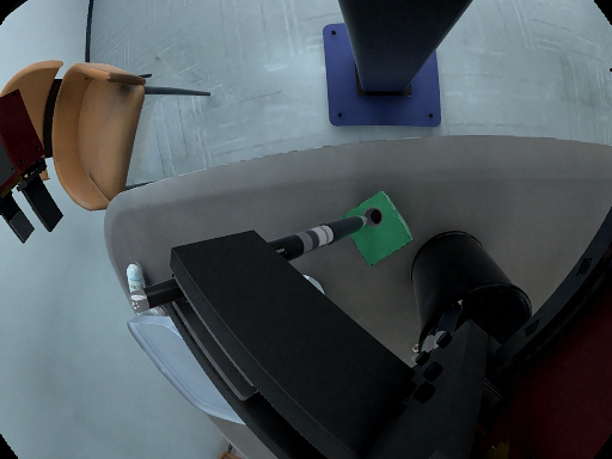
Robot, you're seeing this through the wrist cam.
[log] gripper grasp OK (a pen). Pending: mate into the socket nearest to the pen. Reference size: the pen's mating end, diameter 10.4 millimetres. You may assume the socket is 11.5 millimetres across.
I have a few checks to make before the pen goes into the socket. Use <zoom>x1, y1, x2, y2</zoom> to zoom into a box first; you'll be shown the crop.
<zoom>320, 160, 440, 280</zoom>
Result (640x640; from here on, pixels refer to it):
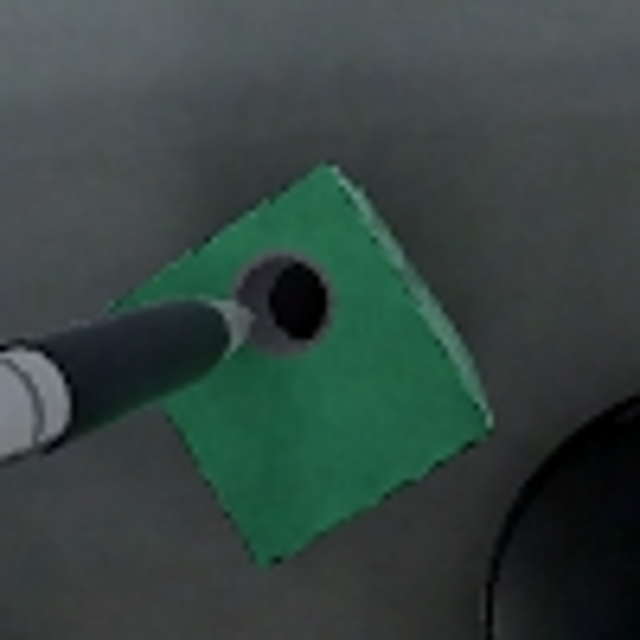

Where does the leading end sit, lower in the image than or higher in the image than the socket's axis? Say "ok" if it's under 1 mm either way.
lower

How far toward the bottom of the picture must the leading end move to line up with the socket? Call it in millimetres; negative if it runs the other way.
-1.8

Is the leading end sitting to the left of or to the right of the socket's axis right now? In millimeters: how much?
left, 4.5 mm

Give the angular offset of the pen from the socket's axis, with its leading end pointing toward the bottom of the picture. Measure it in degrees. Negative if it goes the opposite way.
-7.4

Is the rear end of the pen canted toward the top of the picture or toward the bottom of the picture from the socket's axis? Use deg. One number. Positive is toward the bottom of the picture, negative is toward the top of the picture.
7.4

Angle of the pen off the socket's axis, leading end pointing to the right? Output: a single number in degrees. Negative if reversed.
14.0

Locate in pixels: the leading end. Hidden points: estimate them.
(244, 317)

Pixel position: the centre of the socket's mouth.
(282, 303)

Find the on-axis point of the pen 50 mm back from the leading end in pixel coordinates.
(36, 395)

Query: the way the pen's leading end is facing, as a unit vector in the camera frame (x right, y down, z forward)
[0.59, -0.18, 0.79]

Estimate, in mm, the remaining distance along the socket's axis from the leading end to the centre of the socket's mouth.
Can't tell exactly from nearly end-on: probably 0 to 16 mm. A look from the side would help.

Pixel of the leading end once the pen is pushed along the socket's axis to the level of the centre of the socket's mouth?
(246, 317)
